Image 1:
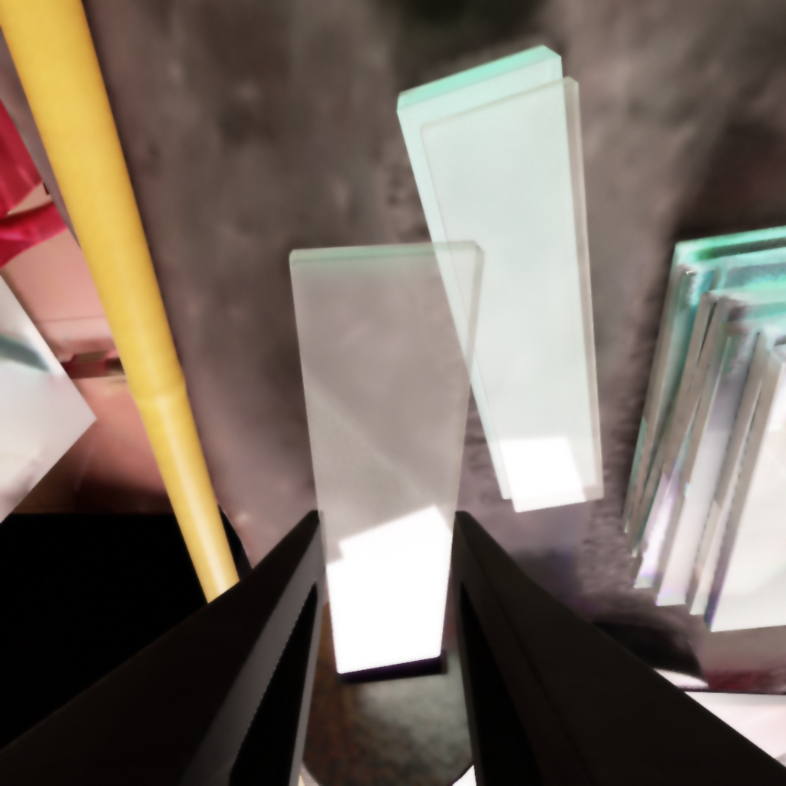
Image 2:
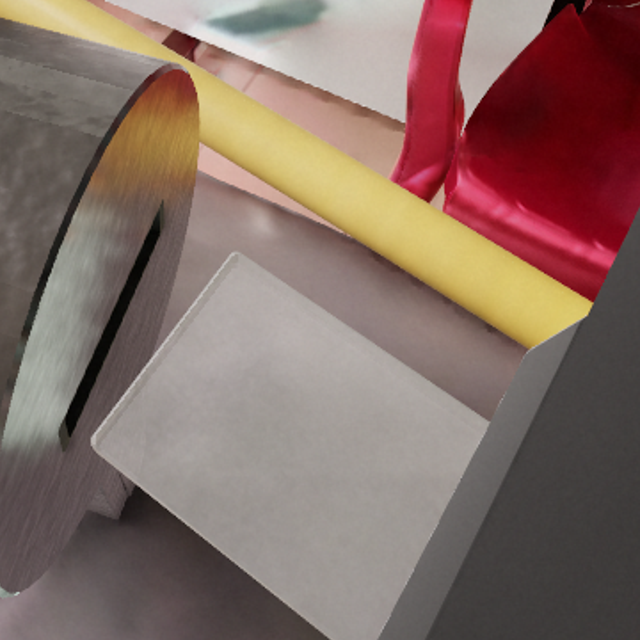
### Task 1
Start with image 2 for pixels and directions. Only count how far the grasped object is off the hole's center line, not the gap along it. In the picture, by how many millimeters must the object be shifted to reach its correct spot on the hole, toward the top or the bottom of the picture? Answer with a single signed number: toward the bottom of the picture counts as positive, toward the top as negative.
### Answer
-1.5 mm
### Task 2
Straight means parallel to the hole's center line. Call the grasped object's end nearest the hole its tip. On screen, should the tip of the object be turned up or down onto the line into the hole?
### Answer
down
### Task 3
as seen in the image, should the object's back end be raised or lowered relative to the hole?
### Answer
it should be raised.
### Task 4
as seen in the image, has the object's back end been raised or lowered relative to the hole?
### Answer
it's been lowered.
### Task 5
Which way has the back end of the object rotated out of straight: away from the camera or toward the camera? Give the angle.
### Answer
Toward the camera, 3°
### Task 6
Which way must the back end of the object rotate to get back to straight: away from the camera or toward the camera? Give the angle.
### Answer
Away from the camera, 3°
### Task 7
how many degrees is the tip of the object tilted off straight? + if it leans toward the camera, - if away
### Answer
-3°
